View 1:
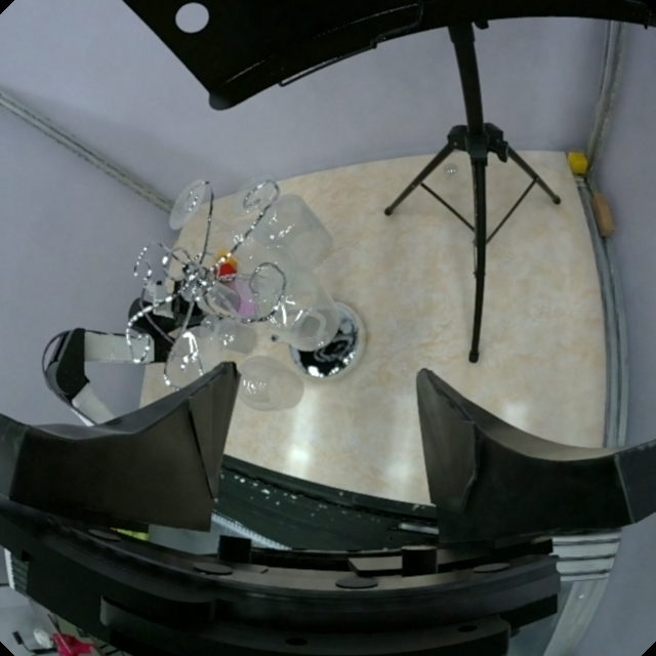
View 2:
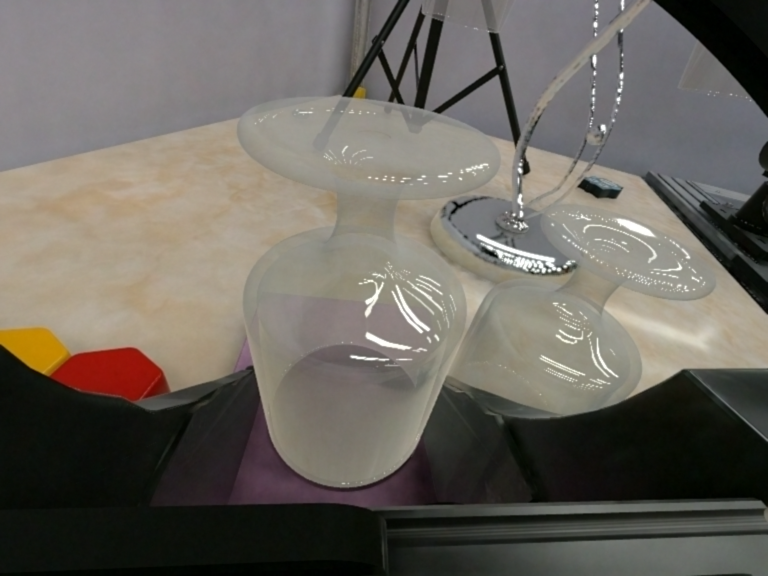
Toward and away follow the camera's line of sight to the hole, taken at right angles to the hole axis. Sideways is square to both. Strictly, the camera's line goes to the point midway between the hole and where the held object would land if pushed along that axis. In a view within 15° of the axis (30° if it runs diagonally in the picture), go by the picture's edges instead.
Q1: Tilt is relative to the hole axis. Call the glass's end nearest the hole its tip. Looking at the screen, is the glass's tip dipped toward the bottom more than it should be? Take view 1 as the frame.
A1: Yes
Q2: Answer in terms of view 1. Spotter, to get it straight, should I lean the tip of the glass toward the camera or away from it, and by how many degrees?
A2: Away from the camera, 3°
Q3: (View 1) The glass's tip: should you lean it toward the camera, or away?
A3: away
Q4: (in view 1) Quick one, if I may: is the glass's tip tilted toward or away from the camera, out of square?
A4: Toward
